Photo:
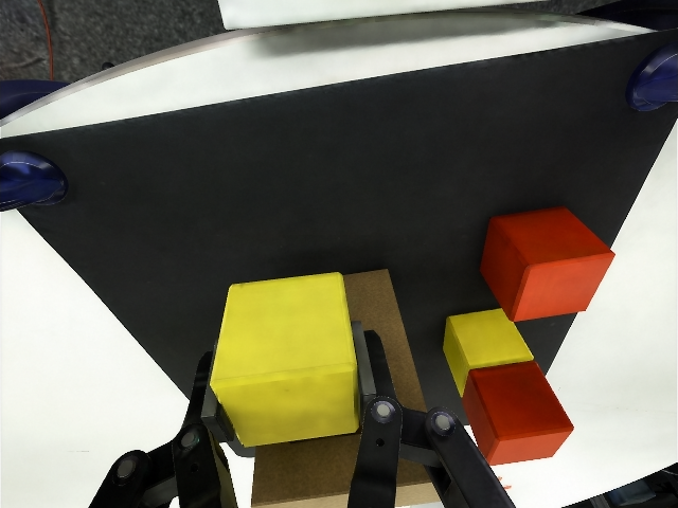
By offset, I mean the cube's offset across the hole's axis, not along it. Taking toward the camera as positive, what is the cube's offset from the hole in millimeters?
7 mm
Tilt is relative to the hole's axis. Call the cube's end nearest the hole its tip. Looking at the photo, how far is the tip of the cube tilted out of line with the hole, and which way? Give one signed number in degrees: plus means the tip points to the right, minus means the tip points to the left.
-4°
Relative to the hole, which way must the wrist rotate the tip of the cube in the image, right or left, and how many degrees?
Right, 4 degrees
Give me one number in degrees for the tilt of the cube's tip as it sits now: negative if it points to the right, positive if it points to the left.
+4°
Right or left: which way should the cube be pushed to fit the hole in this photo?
It should be pushed to the right.
